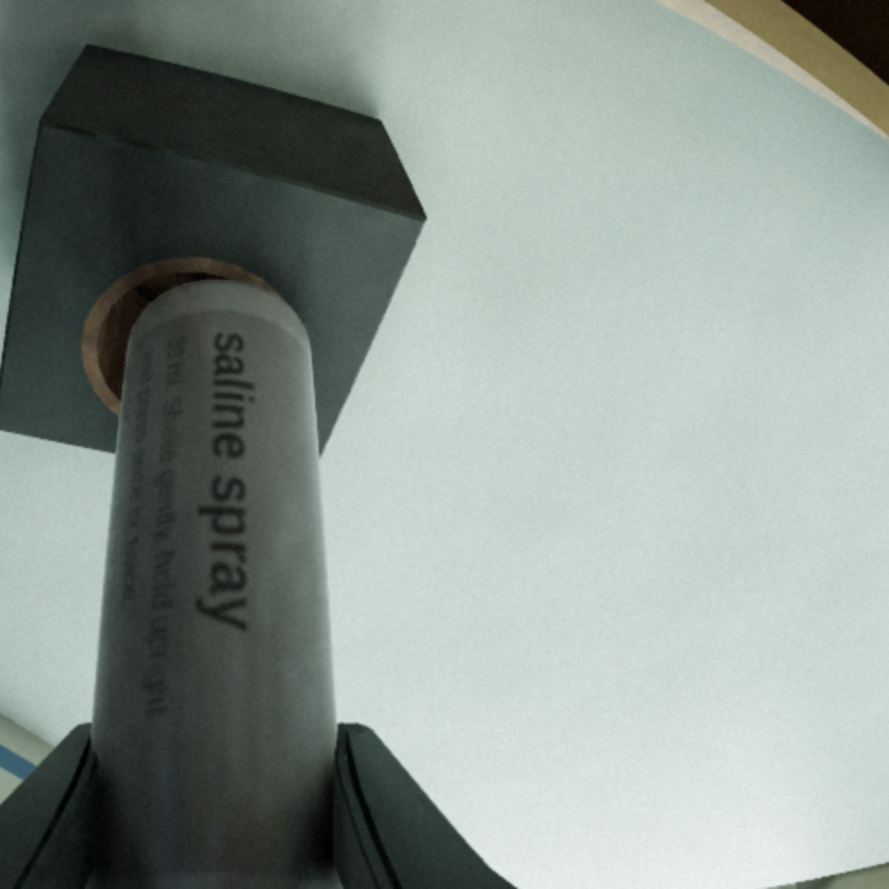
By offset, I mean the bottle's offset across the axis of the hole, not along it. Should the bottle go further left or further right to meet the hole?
left
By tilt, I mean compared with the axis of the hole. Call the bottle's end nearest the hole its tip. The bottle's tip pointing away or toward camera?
toward
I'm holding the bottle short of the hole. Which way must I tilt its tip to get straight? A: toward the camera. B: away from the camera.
B
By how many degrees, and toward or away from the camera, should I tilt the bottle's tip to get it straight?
11 degrees, away from the camera.
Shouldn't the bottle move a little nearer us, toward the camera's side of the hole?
No
